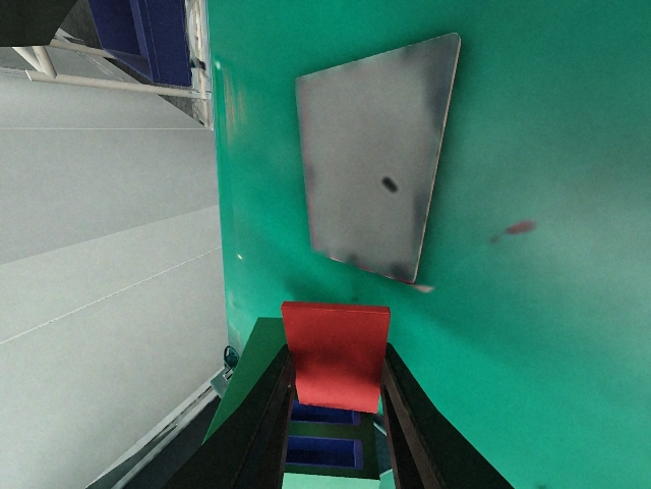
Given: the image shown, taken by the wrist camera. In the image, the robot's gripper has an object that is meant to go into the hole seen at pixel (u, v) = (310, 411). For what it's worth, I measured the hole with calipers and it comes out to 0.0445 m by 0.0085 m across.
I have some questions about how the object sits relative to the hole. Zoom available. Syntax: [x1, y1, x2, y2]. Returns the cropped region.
[180, 209, 460, 489]
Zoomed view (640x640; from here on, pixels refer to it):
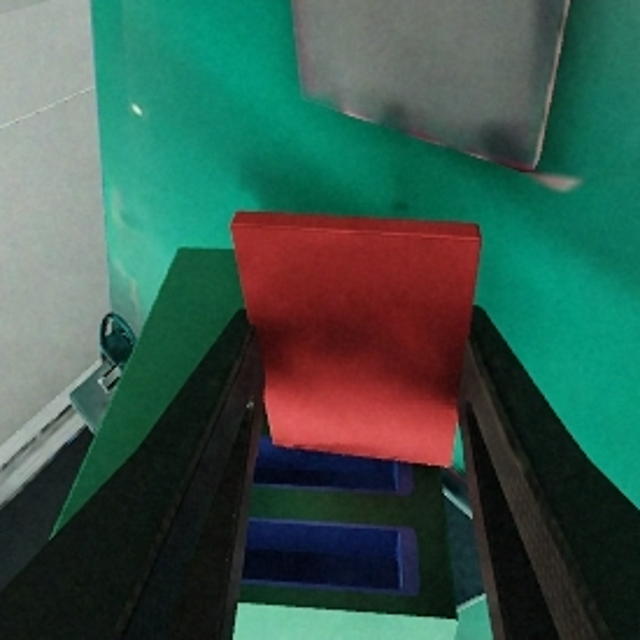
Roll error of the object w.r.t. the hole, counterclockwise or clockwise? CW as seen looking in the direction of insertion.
Clockwise
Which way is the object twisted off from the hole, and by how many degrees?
Clockwise, 4°
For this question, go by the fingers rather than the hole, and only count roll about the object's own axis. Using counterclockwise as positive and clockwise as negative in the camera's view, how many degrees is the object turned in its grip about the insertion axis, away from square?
-5°
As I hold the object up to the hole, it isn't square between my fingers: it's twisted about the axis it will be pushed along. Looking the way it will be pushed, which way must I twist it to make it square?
Counterclockwise
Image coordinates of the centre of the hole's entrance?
(297, 462)
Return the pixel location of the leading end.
(360, 447)
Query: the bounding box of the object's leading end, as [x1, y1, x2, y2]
[272, 427, 452, 468]
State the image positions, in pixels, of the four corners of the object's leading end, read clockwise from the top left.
(276, 427), (450, 447), (452, 468), (272, 447)
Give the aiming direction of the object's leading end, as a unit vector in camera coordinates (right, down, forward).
[0.05, 0.88, 0.46]
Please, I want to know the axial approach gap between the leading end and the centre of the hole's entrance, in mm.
2 mm
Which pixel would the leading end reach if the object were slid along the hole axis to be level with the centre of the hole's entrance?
(360, 451)
